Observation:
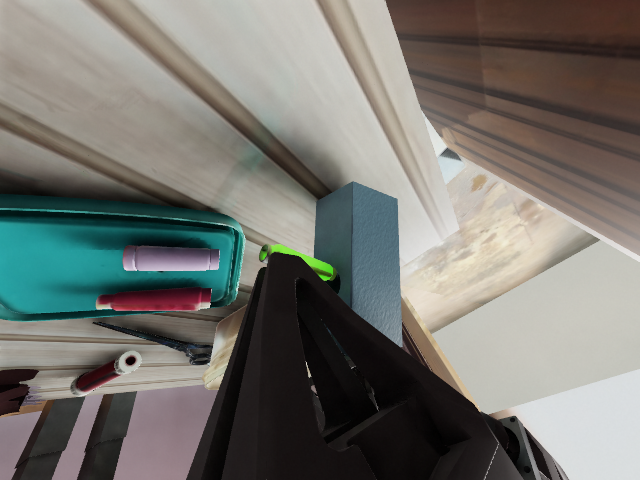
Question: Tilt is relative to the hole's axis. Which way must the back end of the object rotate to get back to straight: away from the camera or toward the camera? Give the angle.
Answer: Away from the camera, 8.4°
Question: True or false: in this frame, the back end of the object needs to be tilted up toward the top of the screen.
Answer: False
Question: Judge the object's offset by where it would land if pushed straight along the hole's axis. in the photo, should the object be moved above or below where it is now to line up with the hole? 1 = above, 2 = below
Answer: 2
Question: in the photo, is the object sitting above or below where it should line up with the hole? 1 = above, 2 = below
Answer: 1
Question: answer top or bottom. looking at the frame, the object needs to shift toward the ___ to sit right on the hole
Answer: bottom
